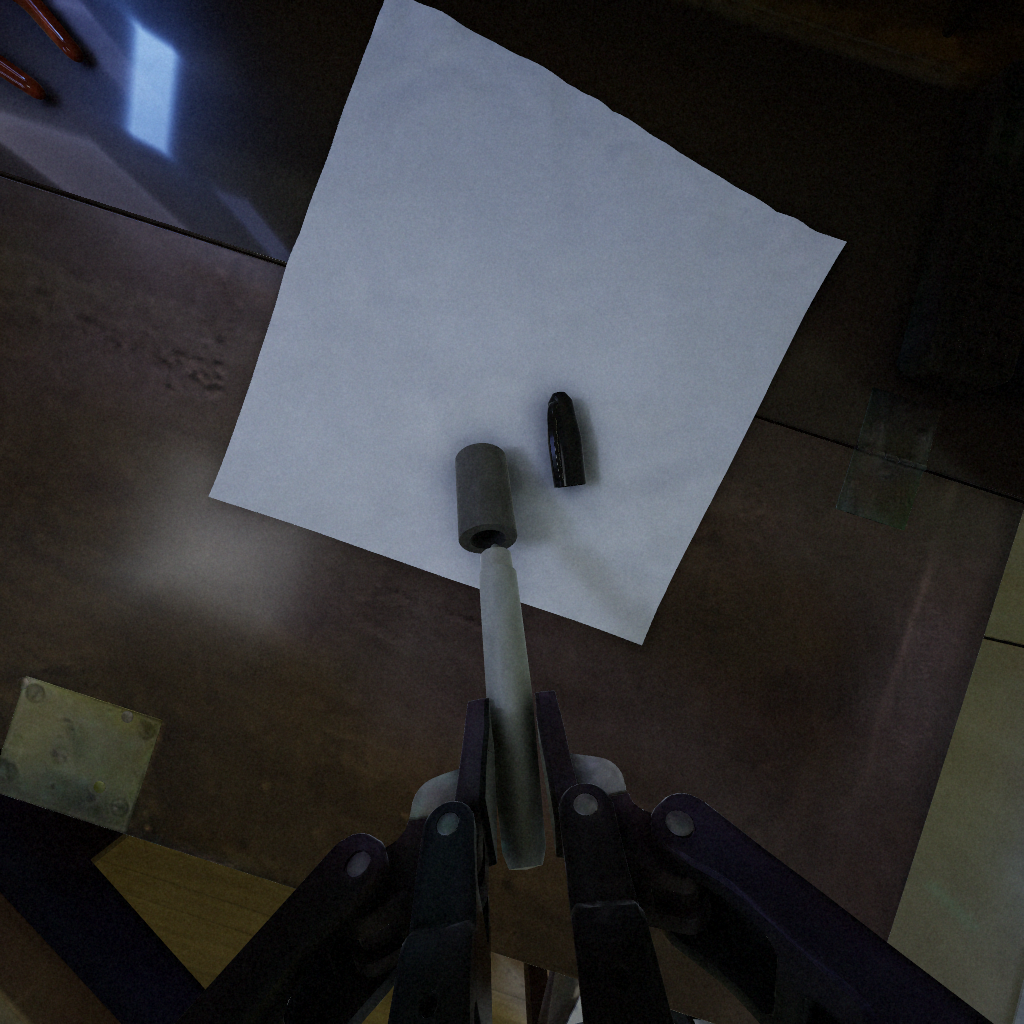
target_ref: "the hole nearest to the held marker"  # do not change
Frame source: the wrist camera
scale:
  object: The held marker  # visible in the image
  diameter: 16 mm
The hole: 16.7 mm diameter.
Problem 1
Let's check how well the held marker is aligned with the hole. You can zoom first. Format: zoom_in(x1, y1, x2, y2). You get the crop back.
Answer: zoom_in(370, 470, 570, 670)
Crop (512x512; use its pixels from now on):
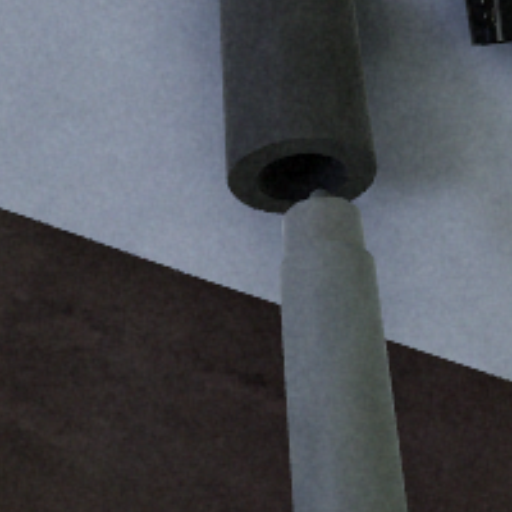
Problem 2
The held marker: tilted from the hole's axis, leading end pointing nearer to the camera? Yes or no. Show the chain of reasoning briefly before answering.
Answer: If it were straight, the held marker would be seen about 60° from end-on
It's seen about 52° from end-on
Its rear end leans 60 - 52 = 8° nearer to the camera, so its leading end points further from the camera
Answer: No
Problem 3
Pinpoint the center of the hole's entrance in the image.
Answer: [302, 178]
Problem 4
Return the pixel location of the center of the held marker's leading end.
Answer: [319, 191]
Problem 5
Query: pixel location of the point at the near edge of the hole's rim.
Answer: [300, 154]
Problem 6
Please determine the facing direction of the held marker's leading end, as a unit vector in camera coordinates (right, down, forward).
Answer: [-0.10, -0.74, 0.67]
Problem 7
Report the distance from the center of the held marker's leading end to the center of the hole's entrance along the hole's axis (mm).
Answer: 4.8
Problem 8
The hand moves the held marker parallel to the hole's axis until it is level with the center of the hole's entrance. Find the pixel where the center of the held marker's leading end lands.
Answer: [317, 167]
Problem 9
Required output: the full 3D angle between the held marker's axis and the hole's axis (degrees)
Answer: 8
